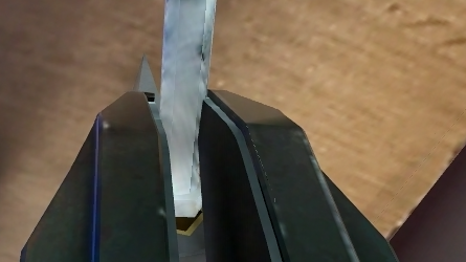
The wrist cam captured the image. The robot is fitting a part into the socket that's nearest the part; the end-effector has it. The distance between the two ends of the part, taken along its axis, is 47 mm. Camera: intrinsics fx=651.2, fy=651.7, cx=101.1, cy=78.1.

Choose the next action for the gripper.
Tilt the part's rear end 12° right and 11° to the far side, pivoting on its leading end. Move the part 2 mm left. Then slide it straight in.
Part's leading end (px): (175, 198)
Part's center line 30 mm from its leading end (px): (186, 52)
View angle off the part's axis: 49°
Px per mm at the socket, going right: 5.6
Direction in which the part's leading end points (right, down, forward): [0.00, 0.86, 0.52]
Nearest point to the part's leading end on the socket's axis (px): (164, 194)
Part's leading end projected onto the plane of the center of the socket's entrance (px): (173, 206)
